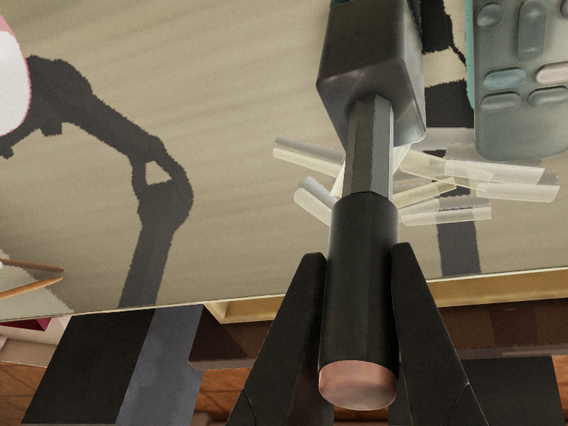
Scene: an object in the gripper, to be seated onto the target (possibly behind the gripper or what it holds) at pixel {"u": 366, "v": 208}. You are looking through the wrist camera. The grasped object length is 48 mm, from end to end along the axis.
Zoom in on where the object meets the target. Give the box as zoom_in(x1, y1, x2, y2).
zoom_in(210, 140, 440, 370)
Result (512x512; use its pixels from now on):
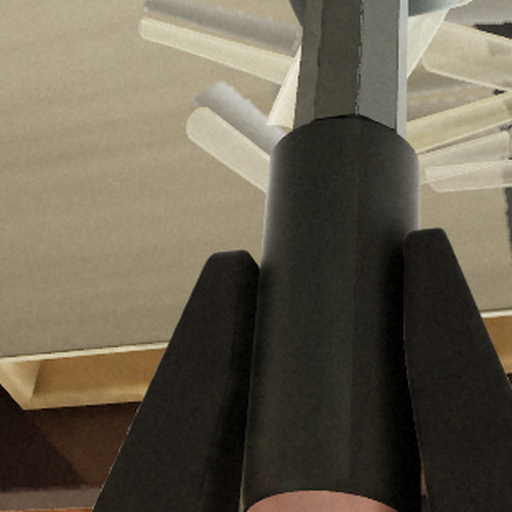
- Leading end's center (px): (343,169)
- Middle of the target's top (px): (348,152)
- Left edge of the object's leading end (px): (268,166)
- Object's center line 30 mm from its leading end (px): (334,400)
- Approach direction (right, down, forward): [0.15, -0.74, 0.66]
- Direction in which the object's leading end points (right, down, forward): [0.13, -0.75, 0.65]

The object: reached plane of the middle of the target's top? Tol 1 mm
Yes
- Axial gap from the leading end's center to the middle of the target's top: 0.6 mm
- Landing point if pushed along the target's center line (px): (343,165)
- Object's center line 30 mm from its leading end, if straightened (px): (330,398)

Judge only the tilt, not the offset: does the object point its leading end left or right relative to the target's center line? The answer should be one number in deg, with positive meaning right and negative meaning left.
-1

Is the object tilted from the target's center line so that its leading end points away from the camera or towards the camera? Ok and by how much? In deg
Towards, 1 degree

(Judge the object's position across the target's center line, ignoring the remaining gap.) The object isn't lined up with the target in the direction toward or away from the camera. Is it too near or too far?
Too far

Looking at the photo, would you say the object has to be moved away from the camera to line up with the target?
No
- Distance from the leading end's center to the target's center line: 2.3 mm
